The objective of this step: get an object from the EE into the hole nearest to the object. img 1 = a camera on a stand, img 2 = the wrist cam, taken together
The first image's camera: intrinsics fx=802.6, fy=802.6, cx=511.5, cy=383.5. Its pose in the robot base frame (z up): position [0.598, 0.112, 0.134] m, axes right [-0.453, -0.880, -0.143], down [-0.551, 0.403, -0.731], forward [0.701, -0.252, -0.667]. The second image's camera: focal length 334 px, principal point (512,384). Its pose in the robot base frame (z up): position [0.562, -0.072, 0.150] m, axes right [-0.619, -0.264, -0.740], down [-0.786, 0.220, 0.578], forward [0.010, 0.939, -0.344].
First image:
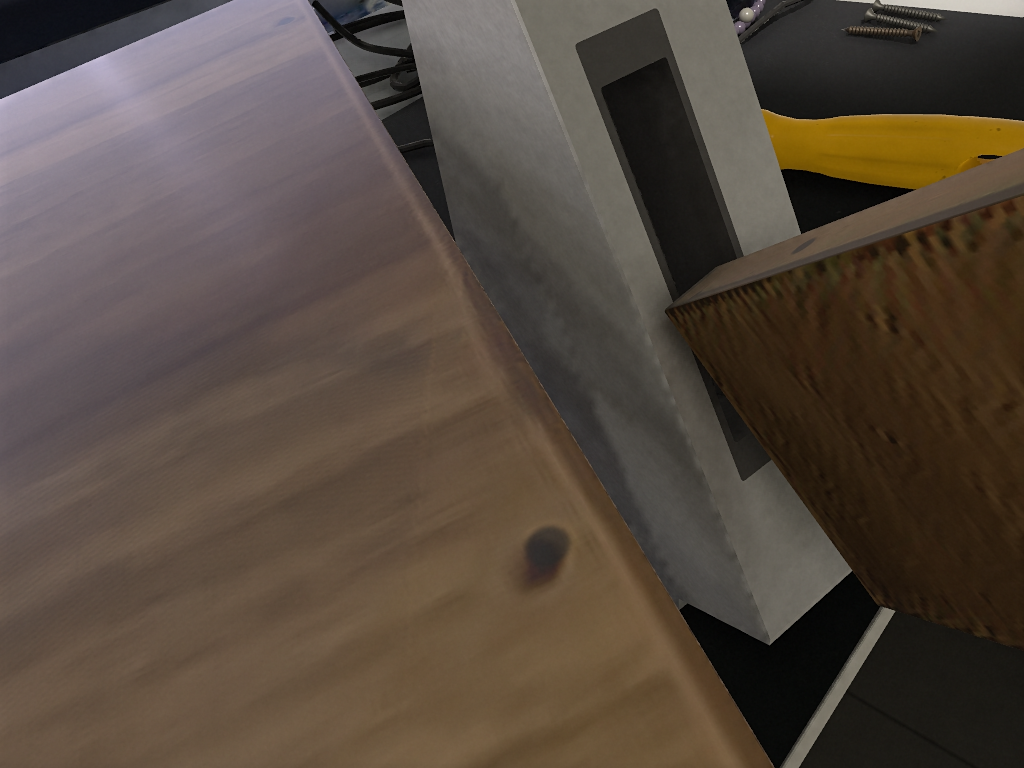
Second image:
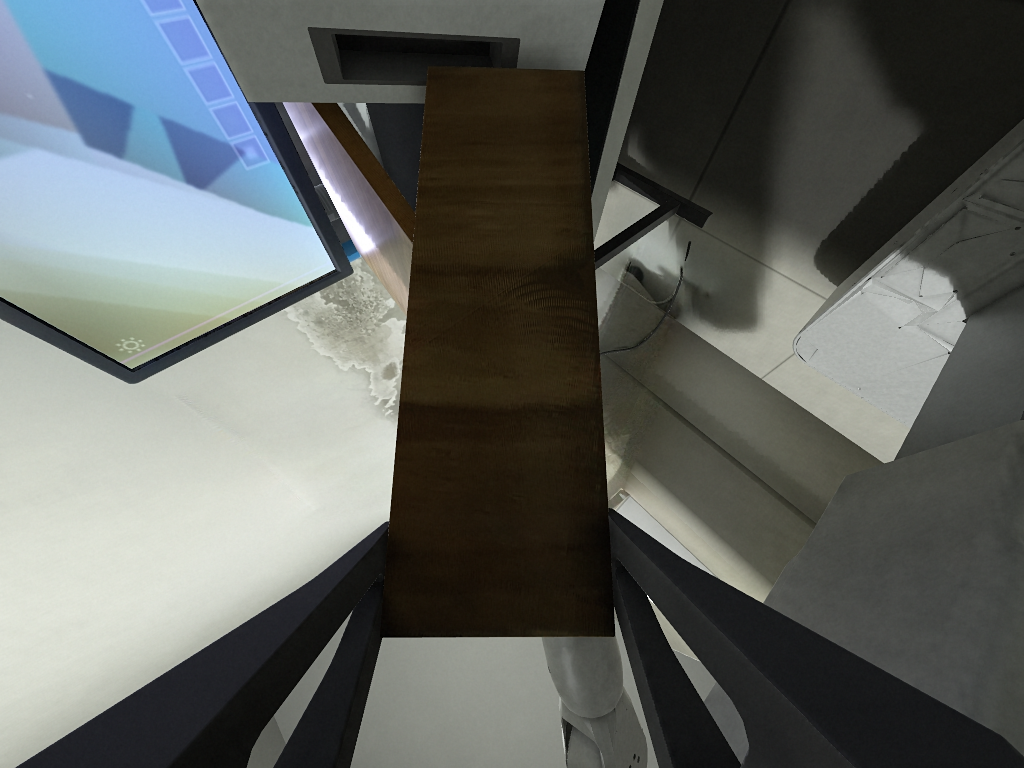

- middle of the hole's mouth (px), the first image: (702,260)
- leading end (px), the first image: (798,438)
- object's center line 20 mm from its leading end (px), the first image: (877,440)
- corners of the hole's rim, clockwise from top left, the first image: (599,87), (666,56), (788,404), (735,443)
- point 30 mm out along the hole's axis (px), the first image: (844,251)
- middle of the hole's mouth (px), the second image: (423,60)
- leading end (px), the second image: (506,84)
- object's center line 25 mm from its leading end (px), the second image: (505,130)
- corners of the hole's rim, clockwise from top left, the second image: (330,33), (502,42), (498,83), (342,79)
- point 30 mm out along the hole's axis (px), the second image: (435,109)
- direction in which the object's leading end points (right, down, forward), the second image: [0.01, -0.97, 0.23]
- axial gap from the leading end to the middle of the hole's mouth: 10.3 mm
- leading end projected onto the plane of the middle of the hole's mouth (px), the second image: (500,69)
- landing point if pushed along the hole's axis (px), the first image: (755,430)

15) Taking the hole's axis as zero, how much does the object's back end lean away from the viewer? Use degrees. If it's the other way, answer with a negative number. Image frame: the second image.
+1

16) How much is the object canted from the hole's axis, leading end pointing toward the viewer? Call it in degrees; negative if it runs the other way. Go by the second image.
+1

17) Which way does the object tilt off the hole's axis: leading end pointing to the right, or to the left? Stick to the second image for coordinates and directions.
right

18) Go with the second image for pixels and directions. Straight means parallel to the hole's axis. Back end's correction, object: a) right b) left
a

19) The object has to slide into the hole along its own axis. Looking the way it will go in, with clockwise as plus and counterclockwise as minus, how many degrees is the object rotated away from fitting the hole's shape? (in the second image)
-8°

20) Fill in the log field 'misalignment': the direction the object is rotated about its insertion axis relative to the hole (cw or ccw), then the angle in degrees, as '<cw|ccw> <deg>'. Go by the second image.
ccw 8

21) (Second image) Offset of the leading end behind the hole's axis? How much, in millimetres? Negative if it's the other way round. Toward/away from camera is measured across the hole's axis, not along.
+14.6

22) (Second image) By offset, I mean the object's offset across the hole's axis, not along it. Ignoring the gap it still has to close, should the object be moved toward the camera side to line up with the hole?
Yes

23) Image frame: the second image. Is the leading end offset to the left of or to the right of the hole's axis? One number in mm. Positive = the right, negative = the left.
+30.4
